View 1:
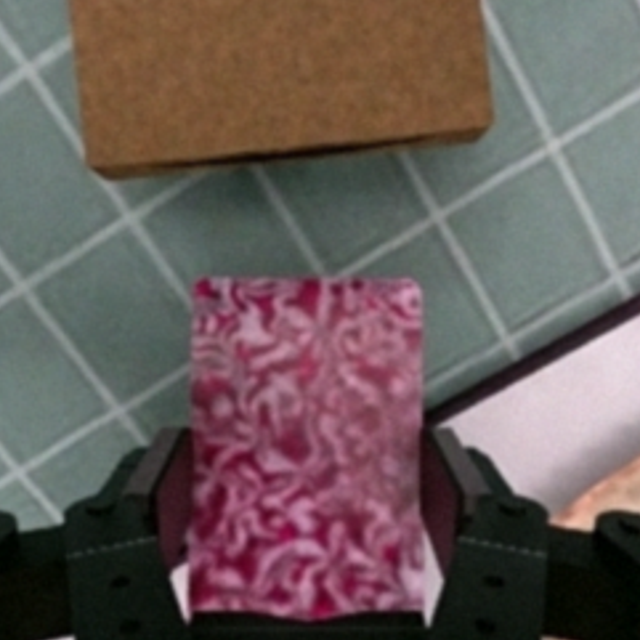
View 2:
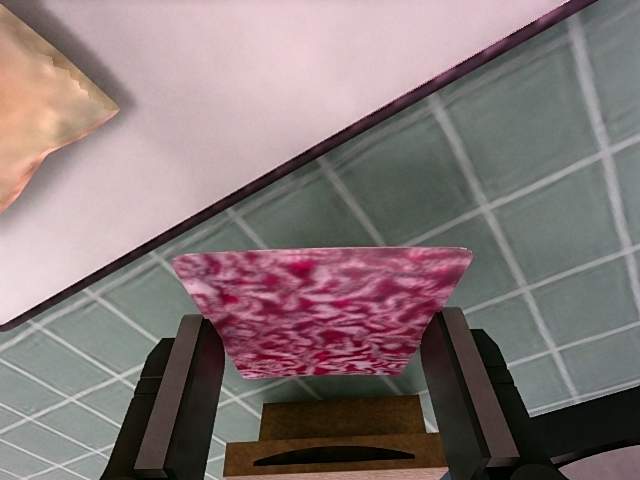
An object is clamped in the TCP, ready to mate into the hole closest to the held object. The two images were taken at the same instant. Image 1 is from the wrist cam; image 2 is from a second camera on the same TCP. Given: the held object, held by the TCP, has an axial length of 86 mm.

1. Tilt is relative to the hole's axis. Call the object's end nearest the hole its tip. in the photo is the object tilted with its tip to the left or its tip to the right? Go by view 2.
left

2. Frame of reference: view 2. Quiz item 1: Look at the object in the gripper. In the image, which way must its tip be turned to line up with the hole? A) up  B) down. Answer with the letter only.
B

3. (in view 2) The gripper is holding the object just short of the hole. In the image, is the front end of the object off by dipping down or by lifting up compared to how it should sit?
up

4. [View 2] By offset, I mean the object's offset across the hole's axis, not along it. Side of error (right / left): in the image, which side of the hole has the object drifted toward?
Left

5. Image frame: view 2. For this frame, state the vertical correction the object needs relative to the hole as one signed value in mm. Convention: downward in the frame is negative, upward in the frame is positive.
-21 mm
